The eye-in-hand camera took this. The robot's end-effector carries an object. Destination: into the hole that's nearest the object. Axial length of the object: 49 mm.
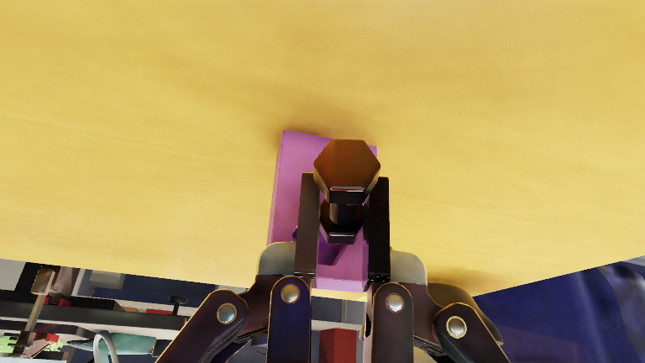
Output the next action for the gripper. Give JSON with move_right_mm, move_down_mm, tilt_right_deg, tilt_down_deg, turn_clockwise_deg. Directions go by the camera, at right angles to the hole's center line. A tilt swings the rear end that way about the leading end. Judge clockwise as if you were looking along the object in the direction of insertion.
{"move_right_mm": -5.1, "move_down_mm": 1.8, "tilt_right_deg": 14, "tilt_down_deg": 3, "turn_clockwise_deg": 0}
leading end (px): (340,224)
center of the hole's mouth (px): (321,237)
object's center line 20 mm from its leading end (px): (342,203)
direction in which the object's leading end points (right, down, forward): [0.00, 0.49, 0.87]
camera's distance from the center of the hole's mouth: 17.2 cm
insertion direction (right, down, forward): [-0.25, 0.43, 0.87]
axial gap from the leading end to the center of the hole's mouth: 13.8 mm
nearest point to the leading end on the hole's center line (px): (329,227)
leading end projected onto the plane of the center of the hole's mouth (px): (332,234)
